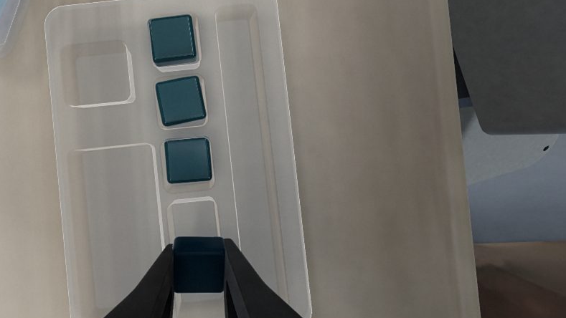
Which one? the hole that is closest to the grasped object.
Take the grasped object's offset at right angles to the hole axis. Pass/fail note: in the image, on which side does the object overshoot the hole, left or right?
Right
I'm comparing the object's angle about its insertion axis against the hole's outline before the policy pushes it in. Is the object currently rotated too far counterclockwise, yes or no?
No.
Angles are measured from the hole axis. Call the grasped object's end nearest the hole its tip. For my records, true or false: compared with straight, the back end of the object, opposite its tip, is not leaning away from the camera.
False
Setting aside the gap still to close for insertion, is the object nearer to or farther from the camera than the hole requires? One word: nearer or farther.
farther
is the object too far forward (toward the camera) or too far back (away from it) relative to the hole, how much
too far back, 8.8 mm
